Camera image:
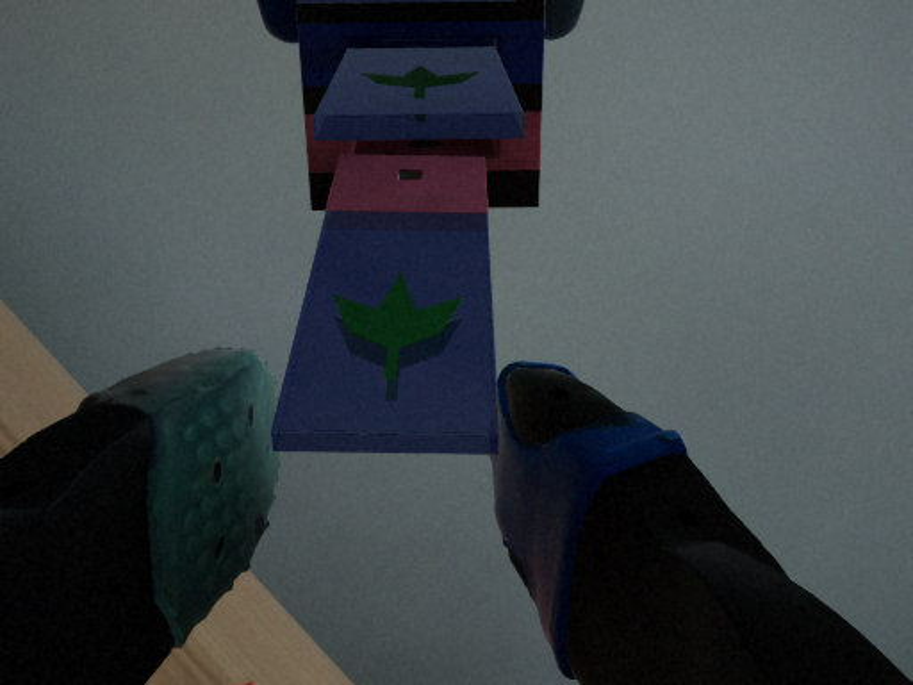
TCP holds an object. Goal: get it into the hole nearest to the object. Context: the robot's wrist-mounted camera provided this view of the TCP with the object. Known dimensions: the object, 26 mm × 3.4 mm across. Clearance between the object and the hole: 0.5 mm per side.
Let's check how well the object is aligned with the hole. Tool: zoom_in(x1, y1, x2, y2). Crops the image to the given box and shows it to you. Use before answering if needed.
zoom_in(160, 60, 620, 520)
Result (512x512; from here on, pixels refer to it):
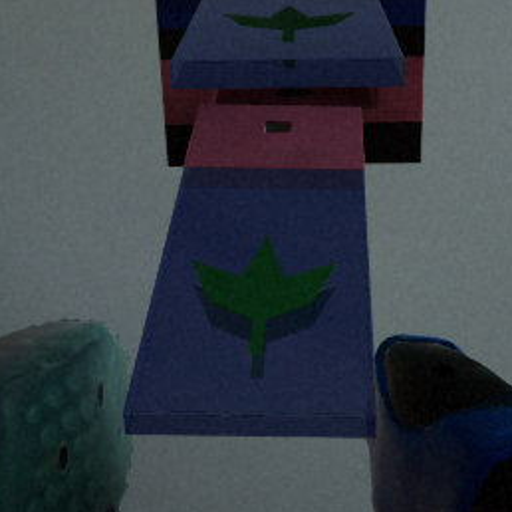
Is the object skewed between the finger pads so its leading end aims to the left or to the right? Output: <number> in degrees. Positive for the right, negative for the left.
-1
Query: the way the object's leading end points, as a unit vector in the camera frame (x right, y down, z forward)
[0.00, -0.57, 0.82]
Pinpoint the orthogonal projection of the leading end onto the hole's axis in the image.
(293, 104)
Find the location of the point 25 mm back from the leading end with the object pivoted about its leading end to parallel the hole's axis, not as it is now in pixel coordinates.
(275, 161)
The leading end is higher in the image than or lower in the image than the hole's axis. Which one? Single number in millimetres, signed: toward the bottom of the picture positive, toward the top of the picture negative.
1.6
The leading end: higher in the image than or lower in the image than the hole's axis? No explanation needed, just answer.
Lower
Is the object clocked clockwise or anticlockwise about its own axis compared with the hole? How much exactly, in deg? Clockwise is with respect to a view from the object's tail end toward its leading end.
1° clockwise
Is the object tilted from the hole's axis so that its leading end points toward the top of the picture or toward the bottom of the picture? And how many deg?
9° up
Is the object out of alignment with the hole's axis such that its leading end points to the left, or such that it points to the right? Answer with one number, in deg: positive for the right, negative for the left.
1
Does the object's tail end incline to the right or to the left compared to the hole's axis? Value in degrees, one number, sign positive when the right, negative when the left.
-1
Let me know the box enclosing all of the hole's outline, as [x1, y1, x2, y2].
[213, 74, 375, 105]
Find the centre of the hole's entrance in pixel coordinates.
(294, 90)
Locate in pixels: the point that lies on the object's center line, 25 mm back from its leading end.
(273, 188)
